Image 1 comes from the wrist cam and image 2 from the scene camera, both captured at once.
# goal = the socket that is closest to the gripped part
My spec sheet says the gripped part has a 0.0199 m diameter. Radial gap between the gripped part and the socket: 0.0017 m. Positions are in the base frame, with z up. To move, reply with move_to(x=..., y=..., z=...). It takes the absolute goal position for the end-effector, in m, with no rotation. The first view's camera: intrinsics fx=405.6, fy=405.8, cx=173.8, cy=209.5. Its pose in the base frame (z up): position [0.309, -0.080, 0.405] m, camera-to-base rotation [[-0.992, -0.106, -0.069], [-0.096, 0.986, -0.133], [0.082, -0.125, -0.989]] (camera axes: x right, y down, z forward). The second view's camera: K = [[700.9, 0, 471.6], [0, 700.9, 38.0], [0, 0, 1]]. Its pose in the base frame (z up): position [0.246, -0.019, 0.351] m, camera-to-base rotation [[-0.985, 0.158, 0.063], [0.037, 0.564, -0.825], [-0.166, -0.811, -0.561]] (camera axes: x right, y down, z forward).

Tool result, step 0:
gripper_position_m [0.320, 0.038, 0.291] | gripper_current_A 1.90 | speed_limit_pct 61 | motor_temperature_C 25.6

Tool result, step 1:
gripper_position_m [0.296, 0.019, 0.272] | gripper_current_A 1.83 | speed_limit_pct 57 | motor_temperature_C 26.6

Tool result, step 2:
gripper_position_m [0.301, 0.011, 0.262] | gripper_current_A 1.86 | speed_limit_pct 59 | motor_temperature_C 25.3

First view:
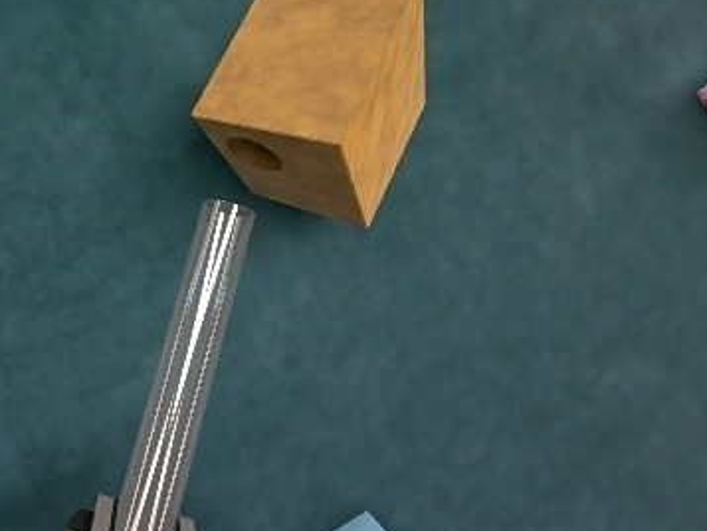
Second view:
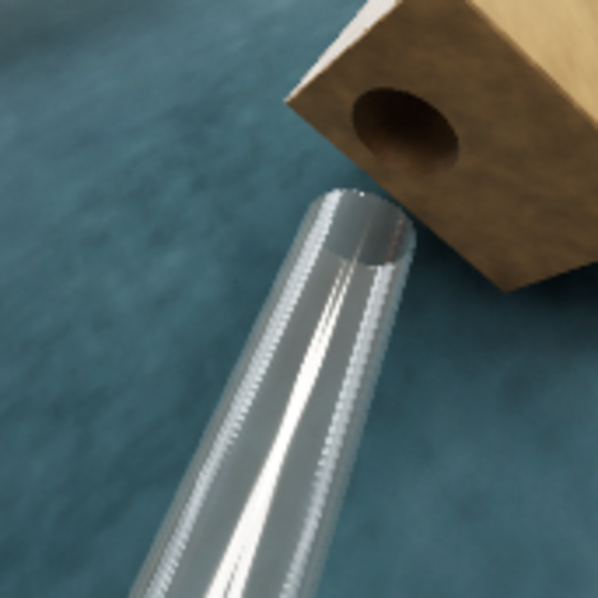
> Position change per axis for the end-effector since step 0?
[-0.019, -0.027, -0.029]
